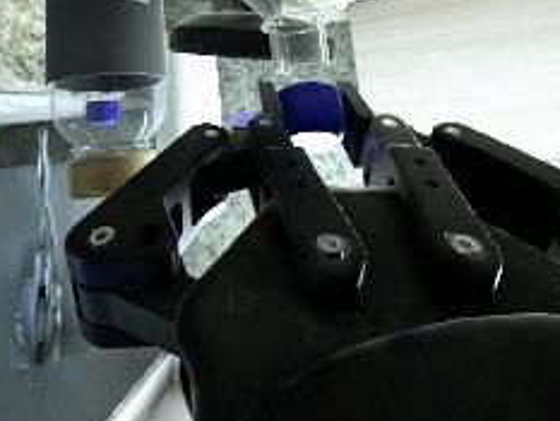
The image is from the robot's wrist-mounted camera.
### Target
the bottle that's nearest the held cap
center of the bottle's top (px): (301, 68)
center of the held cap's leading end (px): (305, 100)
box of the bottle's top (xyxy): [273, 62, 330, 73]
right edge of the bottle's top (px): (330, 64)
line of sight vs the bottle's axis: 80°
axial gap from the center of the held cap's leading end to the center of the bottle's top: 14 mm
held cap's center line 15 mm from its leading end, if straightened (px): (310, 134)
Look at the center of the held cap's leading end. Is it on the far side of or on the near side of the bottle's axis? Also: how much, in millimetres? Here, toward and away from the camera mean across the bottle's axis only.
Hard to tell from this view: probably between 23 mm to the near side and 4 mm to the far side. A closer look or another angle would help.
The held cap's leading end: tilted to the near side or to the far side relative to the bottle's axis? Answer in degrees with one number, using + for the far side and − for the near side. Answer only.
25
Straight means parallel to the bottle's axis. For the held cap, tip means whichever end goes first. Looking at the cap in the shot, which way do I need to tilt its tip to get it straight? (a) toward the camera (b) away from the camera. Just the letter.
a
